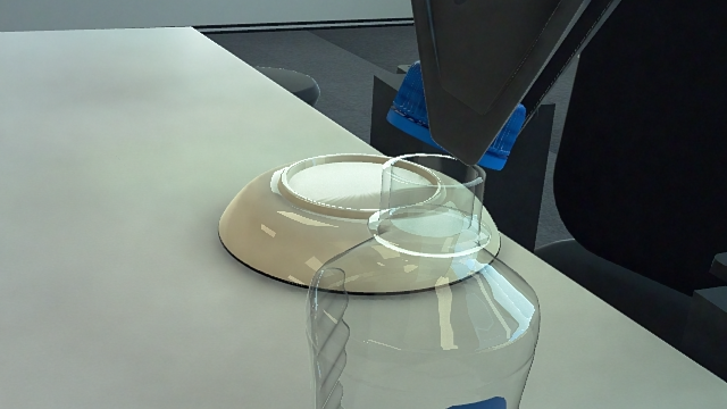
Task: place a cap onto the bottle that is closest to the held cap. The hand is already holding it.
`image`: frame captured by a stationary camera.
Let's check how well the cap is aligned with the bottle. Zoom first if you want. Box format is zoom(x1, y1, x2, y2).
zoom(330, 40, 550, 260)
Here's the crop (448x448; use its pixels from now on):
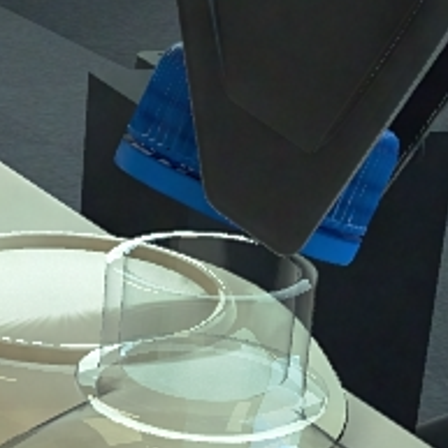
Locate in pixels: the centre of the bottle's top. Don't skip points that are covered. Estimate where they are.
(211, 263)
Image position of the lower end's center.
(231, 210)
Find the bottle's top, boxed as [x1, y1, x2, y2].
[107, 230, 318, 301]
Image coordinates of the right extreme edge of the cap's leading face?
(349, 262)
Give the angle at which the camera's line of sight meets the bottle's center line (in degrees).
71°
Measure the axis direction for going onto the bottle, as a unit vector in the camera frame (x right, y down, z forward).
[-0.05, 0.92, 0.38]
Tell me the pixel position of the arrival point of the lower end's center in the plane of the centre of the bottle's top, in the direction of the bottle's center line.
(226, 265)
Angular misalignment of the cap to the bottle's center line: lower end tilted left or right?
Left
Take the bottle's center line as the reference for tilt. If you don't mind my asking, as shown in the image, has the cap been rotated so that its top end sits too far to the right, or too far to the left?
Its top end sits 19° too far to the right.
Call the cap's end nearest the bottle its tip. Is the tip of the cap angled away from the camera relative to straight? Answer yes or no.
no
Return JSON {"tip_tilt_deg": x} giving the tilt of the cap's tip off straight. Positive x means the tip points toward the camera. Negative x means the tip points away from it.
{"tip_tilt_deg": 11}
